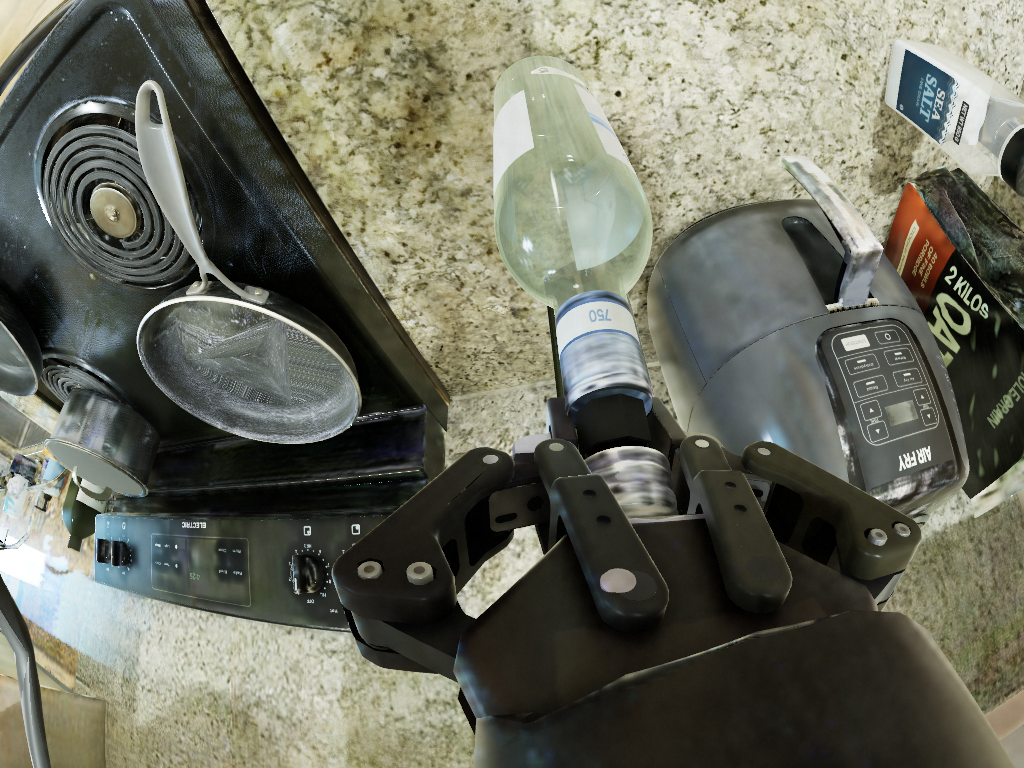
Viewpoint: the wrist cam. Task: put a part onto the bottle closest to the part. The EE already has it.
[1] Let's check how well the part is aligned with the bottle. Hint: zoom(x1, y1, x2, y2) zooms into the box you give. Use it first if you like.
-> zoom(580, 400, 720, 540)
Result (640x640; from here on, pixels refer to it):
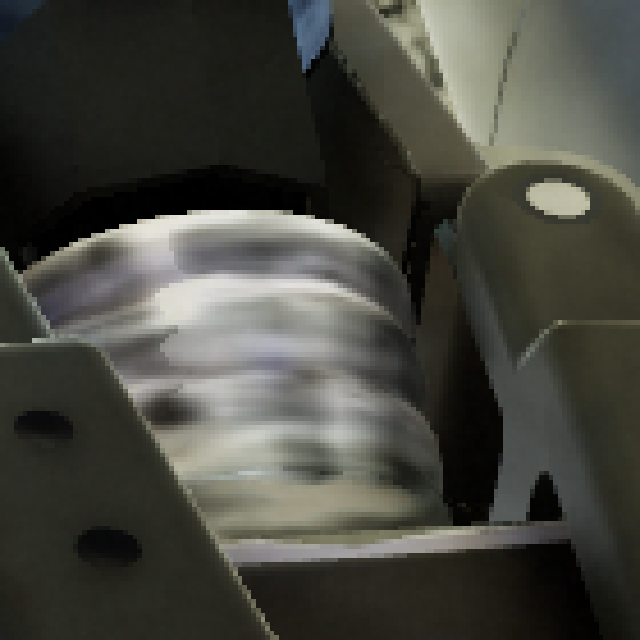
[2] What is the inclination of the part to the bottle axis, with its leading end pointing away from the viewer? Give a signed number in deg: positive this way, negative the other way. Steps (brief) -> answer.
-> If it were straight, the part would be seen about 68° from end-on
It's seen about 62° from end-on
Its rear end leans 68 - 62 = 6° toward the viewer, so its leading end points away from the viewer
Final answer: +6
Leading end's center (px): (191, 324)
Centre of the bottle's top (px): (171, 247)
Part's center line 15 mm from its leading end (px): (215, 529)
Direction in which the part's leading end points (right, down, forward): [0.02, -0.77, 0.64]
